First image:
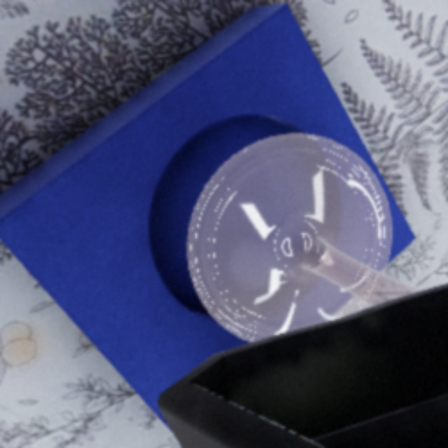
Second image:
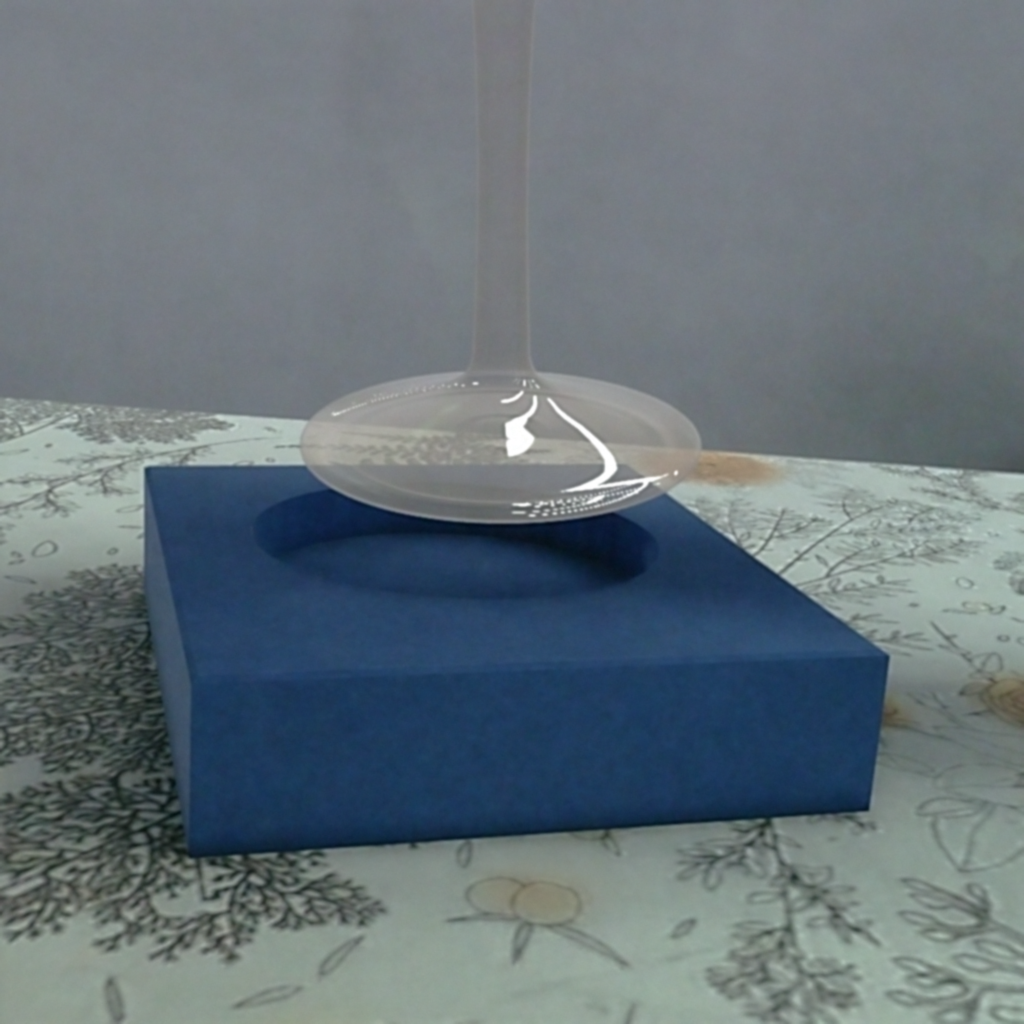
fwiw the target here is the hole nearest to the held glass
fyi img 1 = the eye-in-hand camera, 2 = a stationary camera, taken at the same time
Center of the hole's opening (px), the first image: (251, 222)
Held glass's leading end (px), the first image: (293, 242)
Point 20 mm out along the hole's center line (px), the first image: (280, 233)
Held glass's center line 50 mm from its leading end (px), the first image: (360, 280)
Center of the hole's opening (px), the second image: (456, 533)
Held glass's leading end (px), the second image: (500, 446)
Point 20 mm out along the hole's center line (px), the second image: (462, 421)
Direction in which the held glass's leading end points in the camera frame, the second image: [-0.01, 0.92, 0.39]
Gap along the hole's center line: 14.6 mm
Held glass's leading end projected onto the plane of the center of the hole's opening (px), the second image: (495, 527)
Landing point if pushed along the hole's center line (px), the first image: (271, 233)

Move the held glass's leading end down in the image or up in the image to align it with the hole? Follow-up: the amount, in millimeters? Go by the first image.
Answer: Up, 1.0 mm

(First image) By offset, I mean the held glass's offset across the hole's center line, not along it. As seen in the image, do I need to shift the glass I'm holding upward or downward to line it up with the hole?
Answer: upward

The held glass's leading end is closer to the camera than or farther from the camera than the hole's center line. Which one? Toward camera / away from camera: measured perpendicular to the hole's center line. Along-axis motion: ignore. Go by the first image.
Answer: Farther

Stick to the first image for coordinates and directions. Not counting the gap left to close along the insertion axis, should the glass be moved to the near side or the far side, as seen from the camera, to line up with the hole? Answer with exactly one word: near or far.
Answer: near

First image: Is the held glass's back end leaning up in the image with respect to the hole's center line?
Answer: No

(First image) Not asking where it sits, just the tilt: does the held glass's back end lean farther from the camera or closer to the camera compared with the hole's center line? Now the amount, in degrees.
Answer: Closer, 8°

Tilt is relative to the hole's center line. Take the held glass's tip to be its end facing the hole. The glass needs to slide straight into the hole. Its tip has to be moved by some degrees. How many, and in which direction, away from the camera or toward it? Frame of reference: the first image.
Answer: 8 degrees, toward the camera.
